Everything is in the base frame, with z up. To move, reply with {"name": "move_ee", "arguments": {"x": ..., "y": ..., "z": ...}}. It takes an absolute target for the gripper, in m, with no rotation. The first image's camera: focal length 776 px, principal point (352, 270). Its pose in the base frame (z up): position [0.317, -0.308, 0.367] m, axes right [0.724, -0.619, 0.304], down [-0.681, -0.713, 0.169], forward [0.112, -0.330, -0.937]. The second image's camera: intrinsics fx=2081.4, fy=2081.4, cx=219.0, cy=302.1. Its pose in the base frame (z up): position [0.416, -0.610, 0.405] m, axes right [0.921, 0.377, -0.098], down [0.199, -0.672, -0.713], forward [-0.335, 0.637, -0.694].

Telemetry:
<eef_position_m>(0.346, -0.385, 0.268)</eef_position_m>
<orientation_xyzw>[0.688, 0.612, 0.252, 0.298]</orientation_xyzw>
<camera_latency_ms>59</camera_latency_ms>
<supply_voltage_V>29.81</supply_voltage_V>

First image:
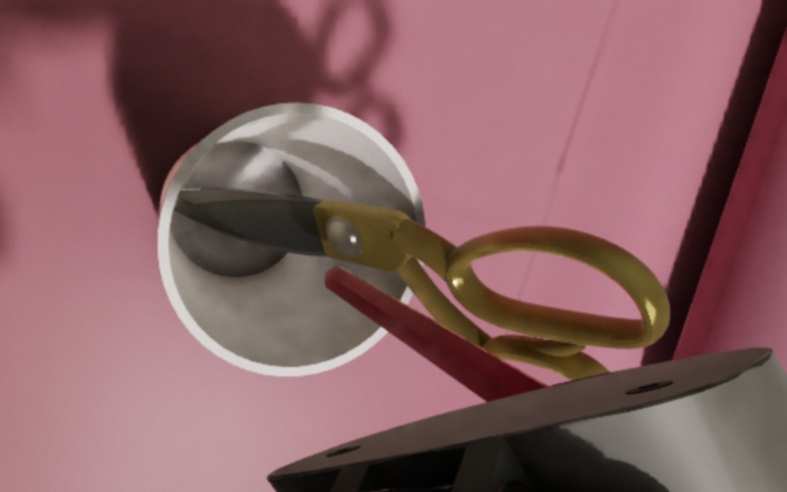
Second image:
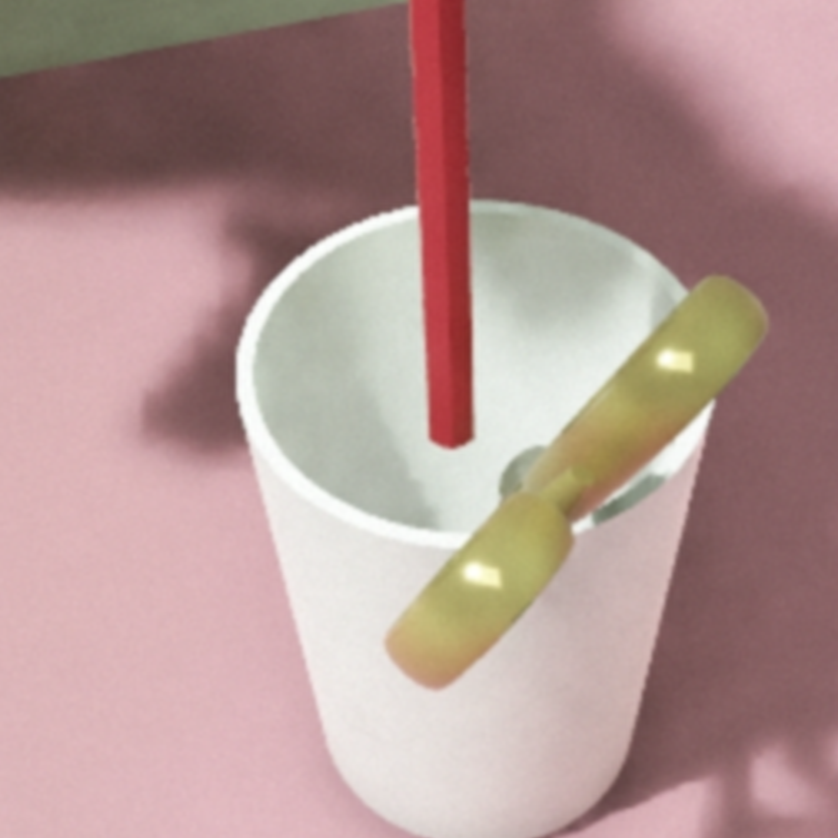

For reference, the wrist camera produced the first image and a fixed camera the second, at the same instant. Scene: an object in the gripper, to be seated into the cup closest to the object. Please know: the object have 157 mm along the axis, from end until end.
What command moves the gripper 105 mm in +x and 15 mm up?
{"name": "move_ee", "arguments": {"x": 0.451, "y": -0.385, "z": 0.283}}
